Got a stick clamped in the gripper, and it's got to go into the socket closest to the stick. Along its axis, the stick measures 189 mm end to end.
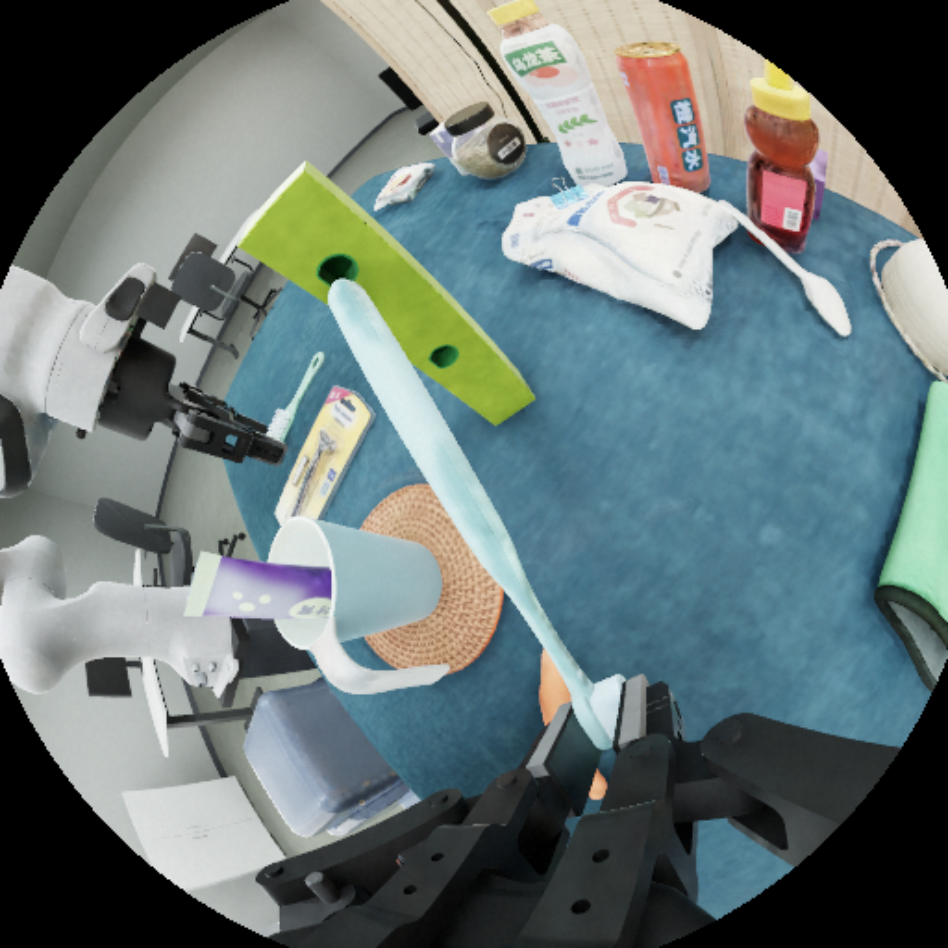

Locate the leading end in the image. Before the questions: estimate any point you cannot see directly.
[339, 285]
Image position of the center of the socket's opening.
[337, 272]
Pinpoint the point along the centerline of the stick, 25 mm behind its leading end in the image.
[363, 328]
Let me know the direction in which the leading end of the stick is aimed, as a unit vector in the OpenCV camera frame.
[-0.52, -0.85, 0.13]
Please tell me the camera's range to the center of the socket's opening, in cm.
15.2 cm
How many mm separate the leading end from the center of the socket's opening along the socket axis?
11 mm
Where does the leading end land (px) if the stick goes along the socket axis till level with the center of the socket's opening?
[337, 273]
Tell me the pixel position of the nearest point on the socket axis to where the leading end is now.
[339, 284]
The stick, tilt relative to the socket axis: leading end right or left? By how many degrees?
Left, 13°
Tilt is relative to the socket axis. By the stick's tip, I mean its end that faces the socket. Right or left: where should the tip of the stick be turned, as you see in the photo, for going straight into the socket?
right
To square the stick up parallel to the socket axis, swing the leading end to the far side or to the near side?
Far side
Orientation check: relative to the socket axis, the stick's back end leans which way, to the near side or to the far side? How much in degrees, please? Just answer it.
Far side, 15°
